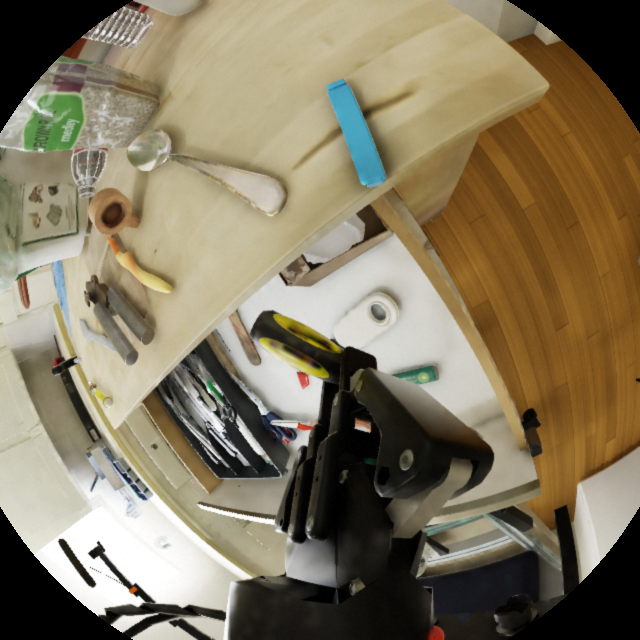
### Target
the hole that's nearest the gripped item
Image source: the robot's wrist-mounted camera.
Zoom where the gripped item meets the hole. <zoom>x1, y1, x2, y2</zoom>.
<zoom>70, 170, 390, 490</zoom>
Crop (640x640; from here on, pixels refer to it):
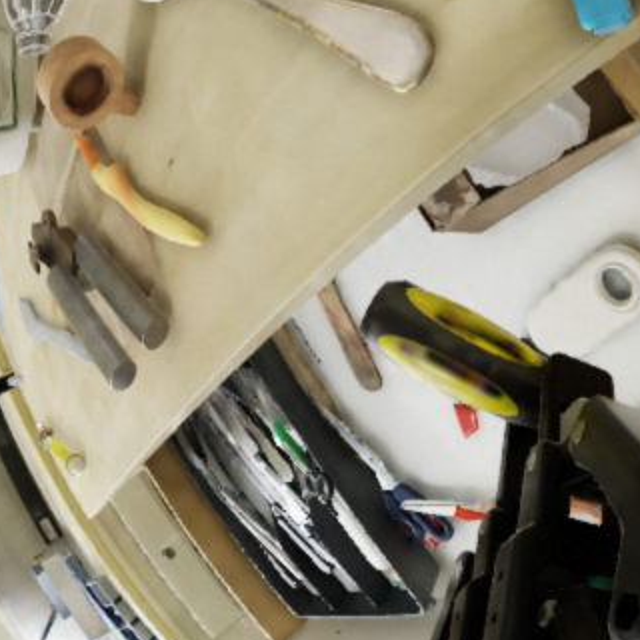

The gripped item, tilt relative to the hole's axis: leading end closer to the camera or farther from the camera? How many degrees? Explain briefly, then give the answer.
If it were straight, the gripped item would be seen about 69° from end-on
It's seen about 79° from end-on
Its rear end leans 79 - 69 = 10° farther from the camera, so its leading end points closer to the camera
=> 10° closer

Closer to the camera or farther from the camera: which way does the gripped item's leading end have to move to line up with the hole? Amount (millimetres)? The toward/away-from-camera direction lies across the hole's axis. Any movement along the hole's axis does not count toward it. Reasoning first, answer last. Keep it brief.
Leading end at (371, 304), hole at (87, 90)
Gap along the axis ≈ 180.0 mm
Pushed straight in, it lands at (125, 85)
Its miss has a component of 25.0 px farther from the camera
Scale that way ≈ 1.6 px/mm
Offset = 25.0 / 1.6 = 15.6 mm
=> 15.6 mm closer

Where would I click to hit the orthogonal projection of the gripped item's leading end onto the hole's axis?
(324, 331)

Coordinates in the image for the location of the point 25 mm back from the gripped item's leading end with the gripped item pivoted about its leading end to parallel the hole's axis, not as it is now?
(432, 354)
